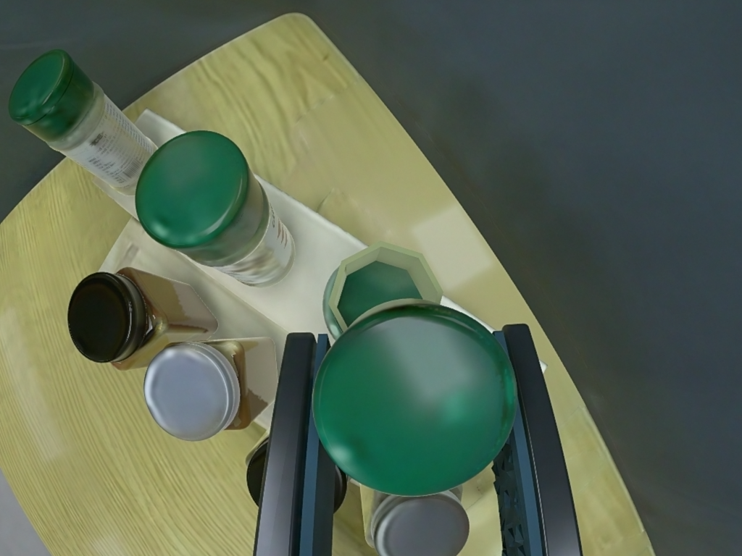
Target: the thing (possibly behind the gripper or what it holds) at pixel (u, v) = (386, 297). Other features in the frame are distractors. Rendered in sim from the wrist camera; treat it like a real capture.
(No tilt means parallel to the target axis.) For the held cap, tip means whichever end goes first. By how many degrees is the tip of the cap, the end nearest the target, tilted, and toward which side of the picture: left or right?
5° to the right
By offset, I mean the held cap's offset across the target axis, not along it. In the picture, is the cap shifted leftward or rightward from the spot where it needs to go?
It's shifted rightward.
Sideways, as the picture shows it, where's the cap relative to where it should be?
Too far right
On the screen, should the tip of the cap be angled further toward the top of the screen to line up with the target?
No
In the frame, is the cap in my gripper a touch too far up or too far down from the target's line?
down
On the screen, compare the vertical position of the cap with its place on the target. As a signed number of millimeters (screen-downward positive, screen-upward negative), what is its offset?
+18.2 mm
